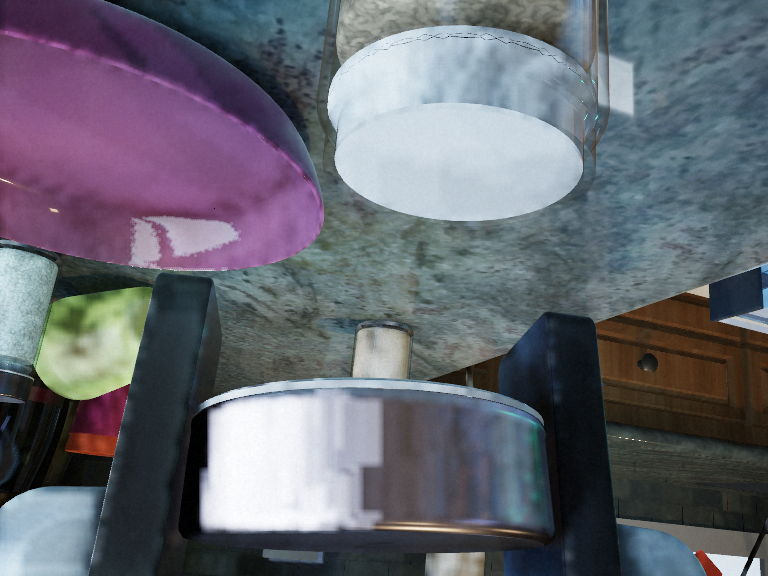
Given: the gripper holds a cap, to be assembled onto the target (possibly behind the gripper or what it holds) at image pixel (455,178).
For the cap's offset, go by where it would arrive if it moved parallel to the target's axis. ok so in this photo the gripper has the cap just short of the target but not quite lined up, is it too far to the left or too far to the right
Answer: too far to the left
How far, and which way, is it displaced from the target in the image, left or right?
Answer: 9.0 mm left
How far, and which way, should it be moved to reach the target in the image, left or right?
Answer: 9.0 mm right
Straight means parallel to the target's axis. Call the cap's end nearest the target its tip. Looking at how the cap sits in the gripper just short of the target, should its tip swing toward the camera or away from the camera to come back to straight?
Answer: Its tip should swing 5.9° toward the camera.
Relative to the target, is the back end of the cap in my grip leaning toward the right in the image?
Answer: Yes
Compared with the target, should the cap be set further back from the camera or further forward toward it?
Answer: Further back
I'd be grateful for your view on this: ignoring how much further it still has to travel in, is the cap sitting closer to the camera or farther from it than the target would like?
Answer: closer
